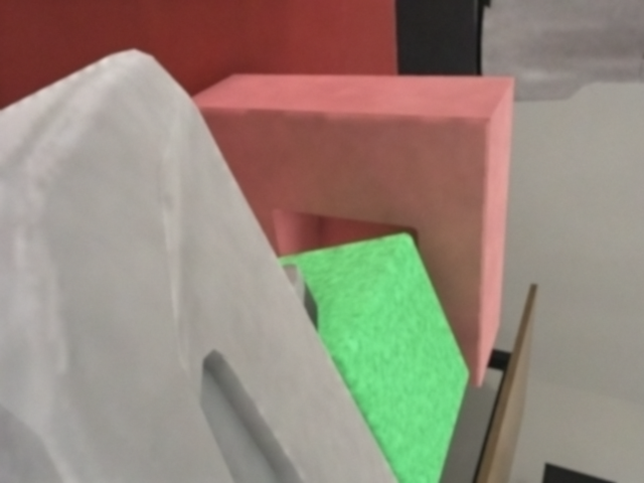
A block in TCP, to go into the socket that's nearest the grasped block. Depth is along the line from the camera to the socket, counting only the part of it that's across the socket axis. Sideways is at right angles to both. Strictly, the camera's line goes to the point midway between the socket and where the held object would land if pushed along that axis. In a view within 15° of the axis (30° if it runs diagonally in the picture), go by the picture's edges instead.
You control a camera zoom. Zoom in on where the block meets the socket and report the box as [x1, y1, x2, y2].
[180, 103, 560, 483]
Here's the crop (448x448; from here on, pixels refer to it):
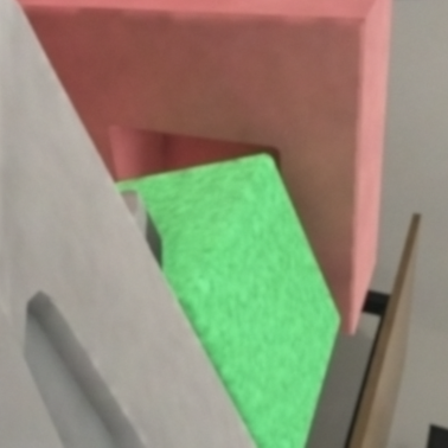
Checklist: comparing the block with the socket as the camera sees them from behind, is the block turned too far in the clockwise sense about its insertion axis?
No
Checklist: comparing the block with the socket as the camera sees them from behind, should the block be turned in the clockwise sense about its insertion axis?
Yes
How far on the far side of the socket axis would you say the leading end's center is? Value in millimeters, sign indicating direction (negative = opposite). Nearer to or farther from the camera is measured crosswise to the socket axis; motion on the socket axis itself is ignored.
-11.4
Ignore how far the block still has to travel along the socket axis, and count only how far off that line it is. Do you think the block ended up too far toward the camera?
Yes
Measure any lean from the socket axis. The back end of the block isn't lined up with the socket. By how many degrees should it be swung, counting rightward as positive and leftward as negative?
-2°
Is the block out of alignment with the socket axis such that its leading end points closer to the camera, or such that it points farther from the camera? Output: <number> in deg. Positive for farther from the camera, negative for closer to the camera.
1
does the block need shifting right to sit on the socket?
no
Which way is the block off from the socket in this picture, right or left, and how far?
Right, 11.6 mm
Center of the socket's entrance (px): [197, 211]
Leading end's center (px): [217, 249]
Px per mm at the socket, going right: 3.1
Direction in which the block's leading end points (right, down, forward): [0.40, -0.52, 0.75]
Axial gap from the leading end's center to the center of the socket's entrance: 20.3 mm
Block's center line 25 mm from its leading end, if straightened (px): [182, 308]
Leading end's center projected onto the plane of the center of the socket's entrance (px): [241, 209]
